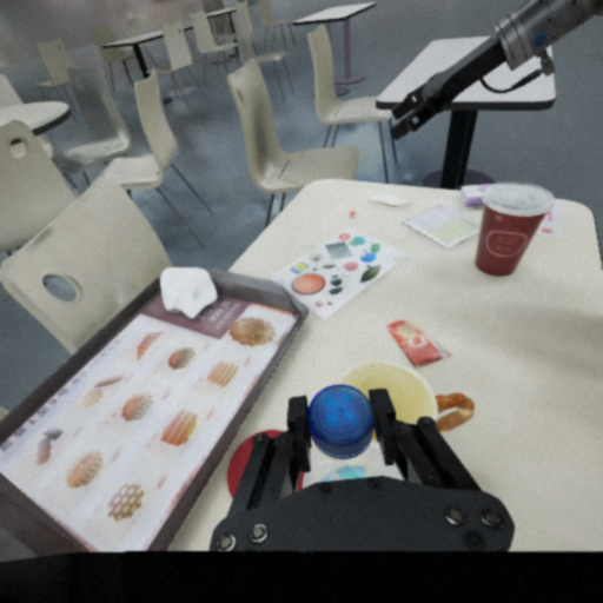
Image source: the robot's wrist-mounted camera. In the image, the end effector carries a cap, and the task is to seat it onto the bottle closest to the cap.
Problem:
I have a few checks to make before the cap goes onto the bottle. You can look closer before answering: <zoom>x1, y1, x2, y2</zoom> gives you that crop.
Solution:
<zoom>260, 360, 410, 510</zoom>
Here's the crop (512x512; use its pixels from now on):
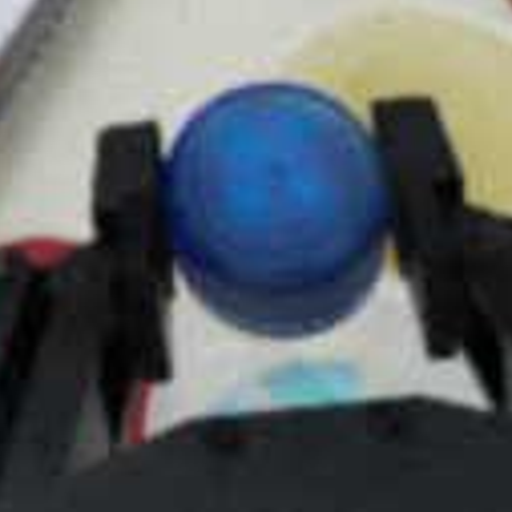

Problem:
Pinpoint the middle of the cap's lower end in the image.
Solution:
[278, 231]

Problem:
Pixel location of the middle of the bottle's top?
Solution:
[321, 341]

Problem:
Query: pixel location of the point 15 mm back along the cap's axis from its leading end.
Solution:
[273, 182]

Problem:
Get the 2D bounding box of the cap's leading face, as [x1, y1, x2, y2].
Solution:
[171, 134, 387, 341]

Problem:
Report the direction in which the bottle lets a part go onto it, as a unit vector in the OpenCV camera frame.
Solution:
[0.11, 0.72, 0.69]

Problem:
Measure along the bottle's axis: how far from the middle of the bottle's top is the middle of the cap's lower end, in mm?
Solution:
23 mm

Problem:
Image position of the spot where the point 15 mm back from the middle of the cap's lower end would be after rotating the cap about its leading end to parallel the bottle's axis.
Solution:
[274, 180]

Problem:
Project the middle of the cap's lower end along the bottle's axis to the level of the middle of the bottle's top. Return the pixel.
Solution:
[283, 299]

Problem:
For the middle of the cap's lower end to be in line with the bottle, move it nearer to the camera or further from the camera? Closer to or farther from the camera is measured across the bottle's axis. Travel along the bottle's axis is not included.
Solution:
nearer

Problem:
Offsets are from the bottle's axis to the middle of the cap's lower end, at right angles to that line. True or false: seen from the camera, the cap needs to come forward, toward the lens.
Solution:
True
